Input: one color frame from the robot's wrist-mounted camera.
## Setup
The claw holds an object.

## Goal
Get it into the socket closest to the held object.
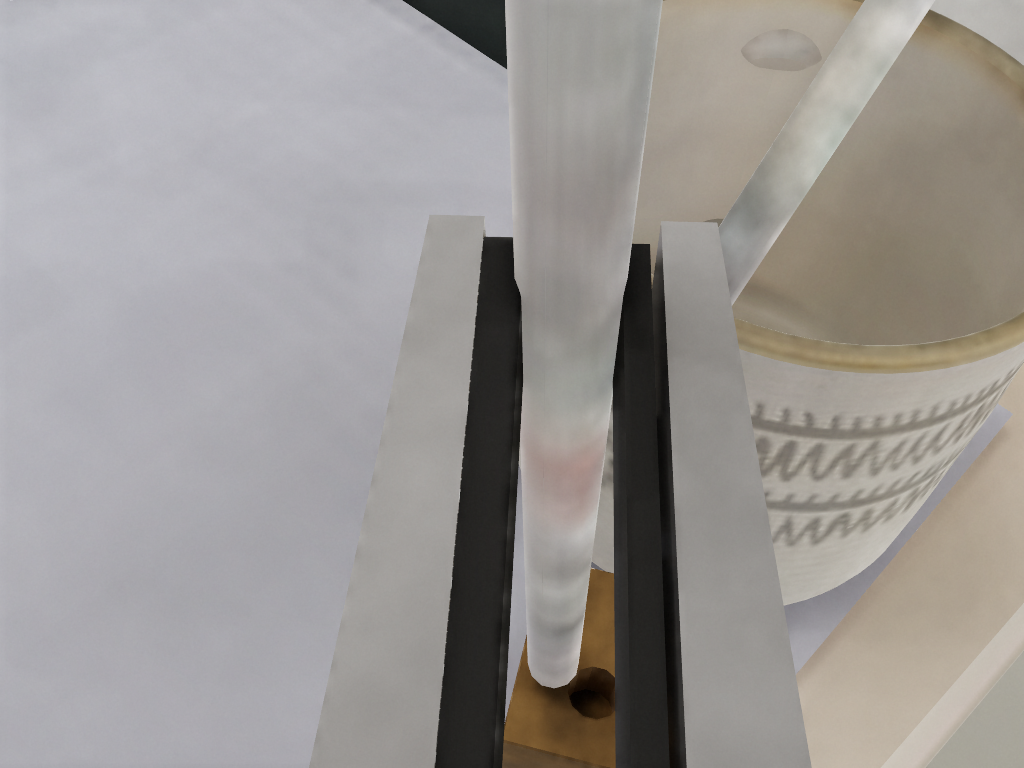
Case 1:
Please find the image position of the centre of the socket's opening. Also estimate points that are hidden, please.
(594, 692)
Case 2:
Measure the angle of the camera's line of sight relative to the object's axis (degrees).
14.3
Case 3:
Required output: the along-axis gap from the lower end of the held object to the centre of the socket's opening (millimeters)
3.8
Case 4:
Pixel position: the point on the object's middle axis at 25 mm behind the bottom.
(555, 618)
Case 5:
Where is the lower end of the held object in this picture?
(553, 665)
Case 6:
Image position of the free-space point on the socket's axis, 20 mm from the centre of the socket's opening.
(611, 642)
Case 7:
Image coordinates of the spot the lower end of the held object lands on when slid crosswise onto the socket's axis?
(597, 683)
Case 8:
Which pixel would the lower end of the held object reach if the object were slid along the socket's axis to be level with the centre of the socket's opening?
(551, 674)
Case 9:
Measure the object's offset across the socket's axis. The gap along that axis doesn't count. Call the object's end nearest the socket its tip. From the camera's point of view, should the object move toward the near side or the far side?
Toward the near side.
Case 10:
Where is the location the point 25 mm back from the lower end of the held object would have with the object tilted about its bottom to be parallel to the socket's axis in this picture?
(569, 596)
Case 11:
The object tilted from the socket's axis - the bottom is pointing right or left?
right
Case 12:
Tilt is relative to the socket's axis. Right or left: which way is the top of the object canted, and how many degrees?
Left, 2.2 degrees
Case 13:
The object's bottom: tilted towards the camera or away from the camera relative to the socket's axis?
away
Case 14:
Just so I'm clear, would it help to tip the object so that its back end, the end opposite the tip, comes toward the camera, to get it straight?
No
